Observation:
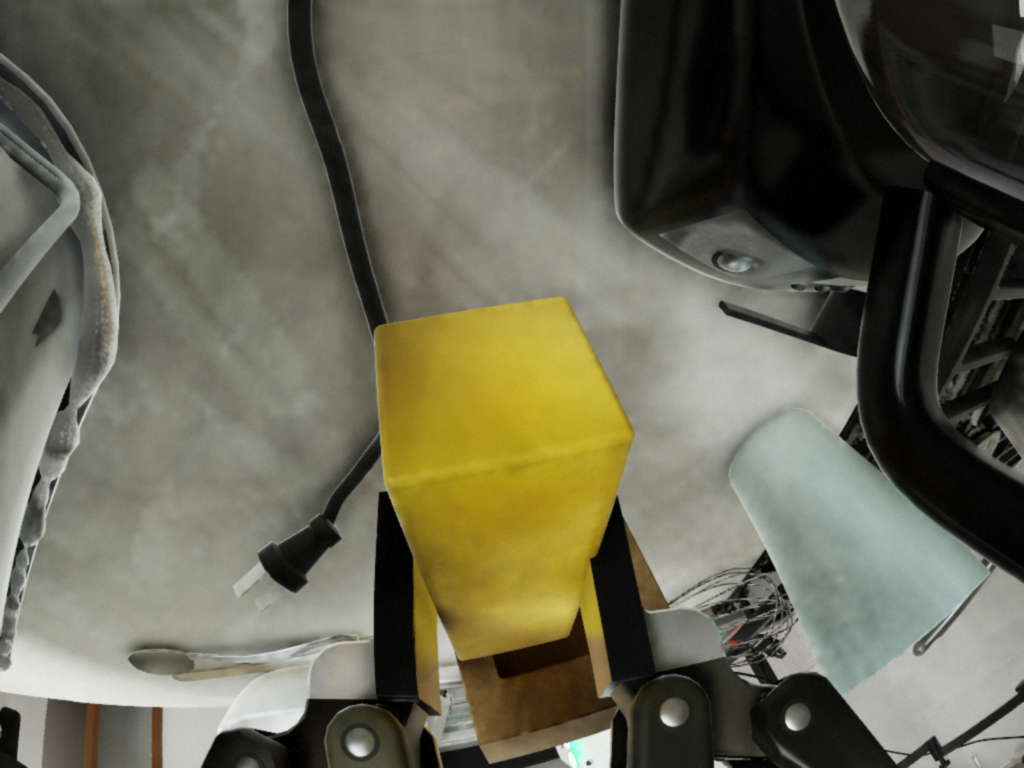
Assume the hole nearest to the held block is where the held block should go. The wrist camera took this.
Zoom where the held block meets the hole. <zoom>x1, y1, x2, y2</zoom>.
<zoom>260, 178, 850, 768</zoom>
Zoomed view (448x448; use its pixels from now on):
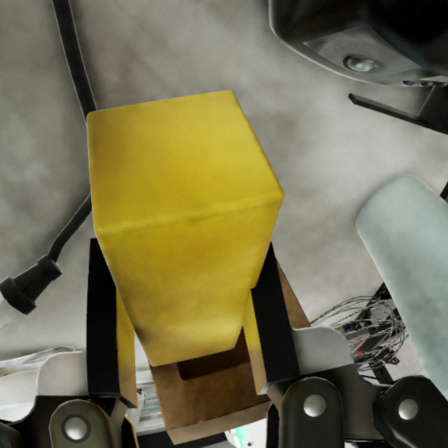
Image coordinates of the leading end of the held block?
[184, 322]
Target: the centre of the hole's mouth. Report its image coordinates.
[213, 331]
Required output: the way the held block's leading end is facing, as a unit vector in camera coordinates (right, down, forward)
[0.00, 0.69, 0.72]
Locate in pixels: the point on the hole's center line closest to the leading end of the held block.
[214, 321]
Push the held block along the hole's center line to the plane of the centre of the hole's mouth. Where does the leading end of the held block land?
[185, 331]
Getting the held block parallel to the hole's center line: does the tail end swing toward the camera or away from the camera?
Away
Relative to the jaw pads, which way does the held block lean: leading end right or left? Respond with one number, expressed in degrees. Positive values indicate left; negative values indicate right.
2
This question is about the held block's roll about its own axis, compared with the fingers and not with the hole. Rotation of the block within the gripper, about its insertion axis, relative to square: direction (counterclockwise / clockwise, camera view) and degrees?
counterclockwise, 8°
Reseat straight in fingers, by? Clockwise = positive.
+8°
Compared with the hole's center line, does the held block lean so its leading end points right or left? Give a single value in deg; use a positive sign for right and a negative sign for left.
-1
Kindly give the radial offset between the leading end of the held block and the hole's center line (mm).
10 mm
